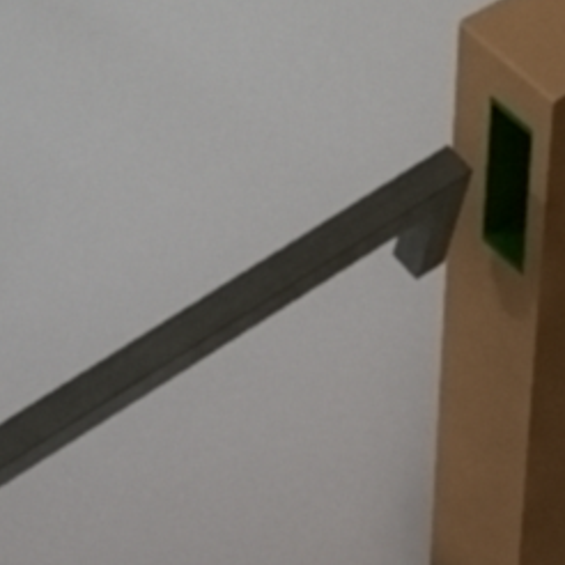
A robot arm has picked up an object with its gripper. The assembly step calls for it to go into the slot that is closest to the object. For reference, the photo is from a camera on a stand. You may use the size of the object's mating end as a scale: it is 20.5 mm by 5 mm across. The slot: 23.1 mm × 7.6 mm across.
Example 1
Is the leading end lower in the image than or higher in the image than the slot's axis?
higher

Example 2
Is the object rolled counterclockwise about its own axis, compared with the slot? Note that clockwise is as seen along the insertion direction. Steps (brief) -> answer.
Across its leading end, its midline runs from (433, 190) to (460, 217)
Matched to the slot, that would run from (433, 192) to (460, 214)
So it's rolled about 13° clockwise
Answer: no

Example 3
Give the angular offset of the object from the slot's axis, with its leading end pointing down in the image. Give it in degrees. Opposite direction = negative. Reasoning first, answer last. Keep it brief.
Leading end at (446, 203)
50 mm back along its center line: (139, 398)
If it were straight, that would be at (124, 379)
The difference has a component of 23.2 px down in the image
At about 8.38 px/mm, that's 23.2 / 8.38 = 2.8 mm
Its tail end leans asin(2.8 / 50) = 3° that way, so its leading end points up in the image
Answer: -3

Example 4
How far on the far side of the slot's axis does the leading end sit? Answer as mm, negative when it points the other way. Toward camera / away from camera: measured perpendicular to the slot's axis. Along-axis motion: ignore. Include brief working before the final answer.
Leading end at (446, 203), slot at (507, 186)
Gap along the axis ≈ 8.2 mm
Pushed straight in, it lands at (497, 176)
Its miss has a component of 3.9 px farther from the camera
Scale that way ≈ 3.88 px/mm
Offset = 3.9 / 3.88 = 1.0 mm
Answer: 1.0
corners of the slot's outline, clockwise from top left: (491, 102), (531, 136), (522, 268), (483, 234)
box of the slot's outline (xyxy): [483, 102, 531, 268]
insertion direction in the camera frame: [0.79, -0.40, 0.46]
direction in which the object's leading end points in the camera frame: [0.75, -0.45, 0.49]
